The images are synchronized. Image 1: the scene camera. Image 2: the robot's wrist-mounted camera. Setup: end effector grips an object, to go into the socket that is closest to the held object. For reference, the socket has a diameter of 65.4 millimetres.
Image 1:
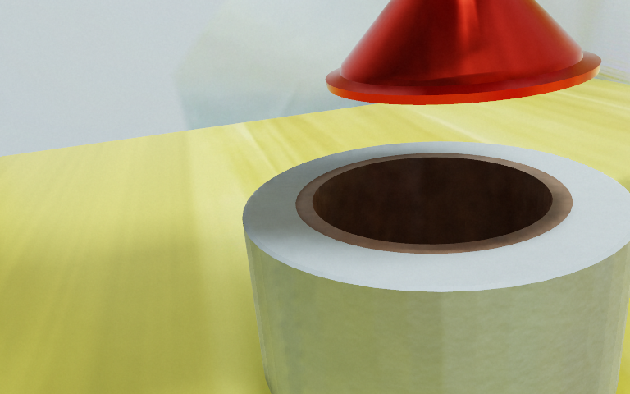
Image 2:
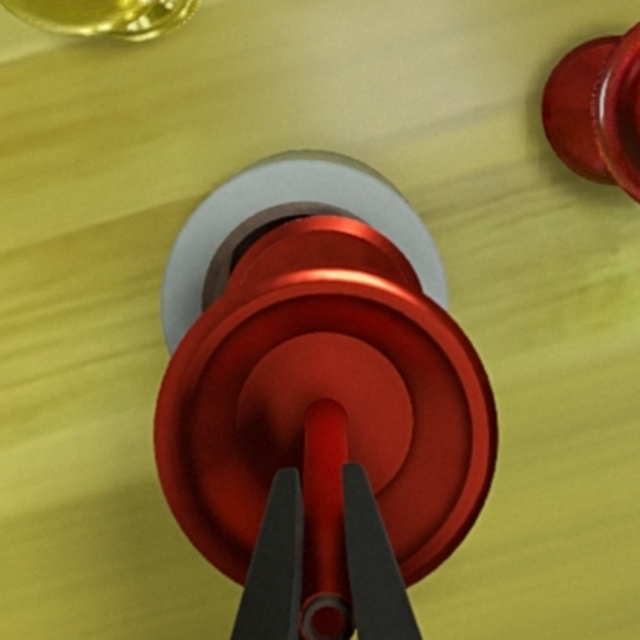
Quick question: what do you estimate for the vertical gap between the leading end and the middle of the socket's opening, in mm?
34.1

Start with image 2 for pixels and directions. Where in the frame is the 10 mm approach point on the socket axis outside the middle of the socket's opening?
(303, 313)

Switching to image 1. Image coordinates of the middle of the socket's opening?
(427, 192)

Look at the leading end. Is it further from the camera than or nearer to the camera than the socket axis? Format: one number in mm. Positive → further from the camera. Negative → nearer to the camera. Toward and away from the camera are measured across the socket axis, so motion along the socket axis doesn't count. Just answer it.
-6.3

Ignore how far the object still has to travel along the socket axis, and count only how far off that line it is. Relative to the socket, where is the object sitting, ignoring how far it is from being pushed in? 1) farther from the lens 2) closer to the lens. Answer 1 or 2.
2

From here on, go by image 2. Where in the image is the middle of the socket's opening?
(304, 304)

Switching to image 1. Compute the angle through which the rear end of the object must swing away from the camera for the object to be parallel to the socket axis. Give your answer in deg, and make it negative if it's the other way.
1

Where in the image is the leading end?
(455, 73)

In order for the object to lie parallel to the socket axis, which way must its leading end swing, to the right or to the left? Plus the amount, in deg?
1° left

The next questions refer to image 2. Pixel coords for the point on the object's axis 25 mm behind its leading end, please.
(324, 346)

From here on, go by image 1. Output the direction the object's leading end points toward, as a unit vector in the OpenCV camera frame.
[0.11, 0.92, 0.37]

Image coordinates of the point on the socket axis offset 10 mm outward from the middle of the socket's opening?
(427, 159)

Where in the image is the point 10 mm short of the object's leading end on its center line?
(454, 32)

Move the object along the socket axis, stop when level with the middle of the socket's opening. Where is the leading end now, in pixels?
(454, 201)

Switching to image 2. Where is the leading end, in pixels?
(324, 317)

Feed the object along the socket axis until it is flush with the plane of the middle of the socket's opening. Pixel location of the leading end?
(325, 288)
